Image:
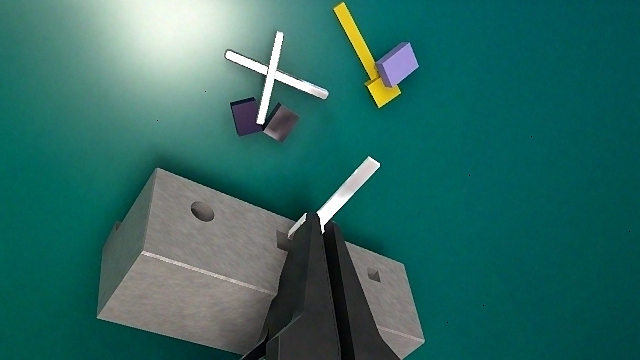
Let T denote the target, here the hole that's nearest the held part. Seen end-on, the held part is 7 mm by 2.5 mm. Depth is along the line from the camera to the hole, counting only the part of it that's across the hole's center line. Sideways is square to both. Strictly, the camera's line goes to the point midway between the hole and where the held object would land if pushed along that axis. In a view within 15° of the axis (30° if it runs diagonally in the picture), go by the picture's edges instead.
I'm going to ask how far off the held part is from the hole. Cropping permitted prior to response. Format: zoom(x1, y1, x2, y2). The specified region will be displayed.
zoom(260, 130, 400, 270)
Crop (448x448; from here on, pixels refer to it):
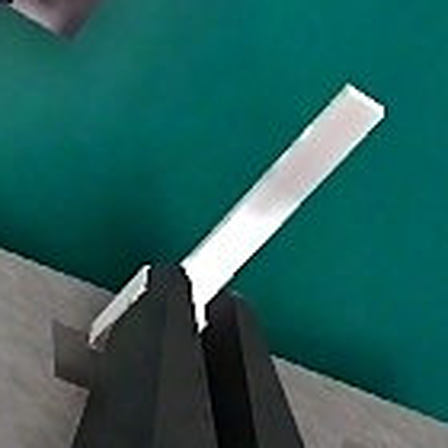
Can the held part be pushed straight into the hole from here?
No. Roll the held part 12 degrees counterclockwise, as seen from its tail end. Then slide it straight in.
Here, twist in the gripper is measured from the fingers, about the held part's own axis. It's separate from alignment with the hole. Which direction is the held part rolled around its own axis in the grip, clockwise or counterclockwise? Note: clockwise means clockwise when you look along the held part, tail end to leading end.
clockwise
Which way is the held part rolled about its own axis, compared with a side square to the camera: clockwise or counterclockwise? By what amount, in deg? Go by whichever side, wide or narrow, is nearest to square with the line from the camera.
22 degrees counterclockwise
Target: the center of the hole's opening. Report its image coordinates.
[111, 369]
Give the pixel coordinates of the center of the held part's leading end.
[130, 356]
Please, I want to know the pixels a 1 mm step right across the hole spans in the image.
13.5
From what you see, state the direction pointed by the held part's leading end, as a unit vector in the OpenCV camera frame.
[-0.57, 0.64, 0.51]
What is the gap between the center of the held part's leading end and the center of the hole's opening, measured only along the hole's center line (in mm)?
1.8
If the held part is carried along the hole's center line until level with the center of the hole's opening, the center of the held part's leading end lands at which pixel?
[116, 371]
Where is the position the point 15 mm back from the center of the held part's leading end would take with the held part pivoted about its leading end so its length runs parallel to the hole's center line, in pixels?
[248, 228]
